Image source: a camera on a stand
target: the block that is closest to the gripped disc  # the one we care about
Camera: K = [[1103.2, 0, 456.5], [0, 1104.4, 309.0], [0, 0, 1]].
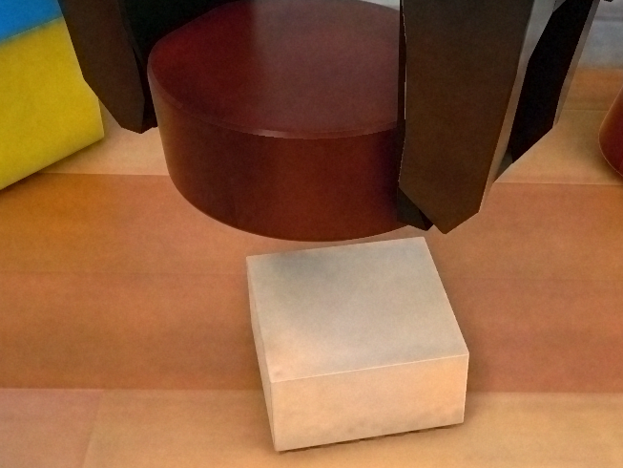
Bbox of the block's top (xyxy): [244, 234, 471, 382]
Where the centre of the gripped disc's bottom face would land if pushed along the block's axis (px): [322, 304]
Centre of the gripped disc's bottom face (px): [318, 162]
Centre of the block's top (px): [353, 302]
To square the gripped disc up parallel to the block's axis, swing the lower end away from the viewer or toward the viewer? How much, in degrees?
2° away
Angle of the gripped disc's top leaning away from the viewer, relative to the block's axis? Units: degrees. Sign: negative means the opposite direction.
2
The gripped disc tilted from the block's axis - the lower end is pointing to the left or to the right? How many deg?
1° left
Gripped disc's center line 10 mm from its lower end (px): [317, 96]
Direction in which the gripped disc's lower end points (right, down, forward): [-0.07, 0.78, 0.62]
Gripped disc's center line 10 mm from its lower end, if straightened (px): [316, 98]
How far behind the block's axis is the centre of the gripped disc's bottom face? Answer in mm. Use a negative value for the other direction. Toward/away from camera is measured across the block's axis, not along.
0
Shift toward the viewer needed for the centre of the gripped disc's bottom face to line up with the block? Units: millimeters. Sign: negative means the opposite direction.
0
